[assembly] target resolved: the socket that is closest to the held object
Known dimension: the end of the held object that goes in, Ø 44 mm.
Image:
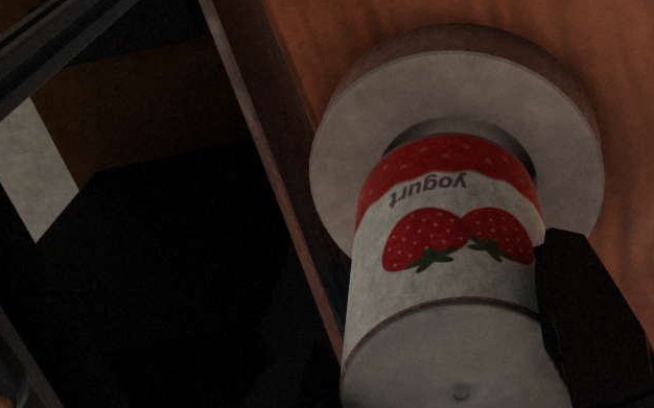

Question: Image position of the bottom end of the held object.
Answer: (448, 207)
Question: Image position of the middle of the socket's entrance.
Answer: (457, 186)
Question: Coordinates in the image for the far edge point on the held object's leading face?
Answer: (438, 275)
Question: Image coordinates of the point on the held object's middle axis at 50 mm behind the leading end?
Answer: (458, 355)
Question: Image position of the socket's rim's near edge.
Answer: (467, 116)
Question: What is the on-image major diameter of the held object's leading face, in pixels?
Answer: 177 px
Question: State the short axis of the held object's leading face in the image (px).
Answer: 143 px
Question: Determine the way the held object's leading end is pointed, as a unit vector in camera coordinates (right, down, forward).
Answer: [-0.12, -0.51, 0.85]
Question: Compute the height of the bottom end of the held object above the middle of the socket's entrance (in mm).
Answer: 29 mm
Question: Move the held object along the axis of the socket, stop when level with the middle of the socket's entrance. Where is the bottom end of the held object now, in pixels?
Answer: (456, 148)
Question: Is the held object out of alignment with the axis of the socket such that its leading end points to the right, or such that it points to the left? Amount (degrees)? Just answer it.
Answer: left, 7°
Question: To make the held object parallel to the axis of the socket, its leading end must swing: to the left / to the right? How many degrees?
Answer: right, 7°
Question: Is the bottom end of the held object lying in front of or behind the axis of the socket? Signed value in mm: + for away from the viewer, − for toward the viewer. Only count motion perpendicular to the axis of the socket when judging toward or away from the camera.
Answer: -12
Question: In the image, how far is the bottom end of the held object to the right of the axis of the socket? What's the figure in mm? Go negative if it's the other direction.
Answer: -2
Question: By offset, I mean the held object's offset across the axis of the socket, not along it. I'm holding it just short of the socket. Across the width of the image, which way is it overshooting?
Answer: To the left.
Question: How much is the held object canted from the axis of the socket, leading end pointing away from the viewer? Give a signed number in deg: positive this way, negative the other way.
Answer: -1
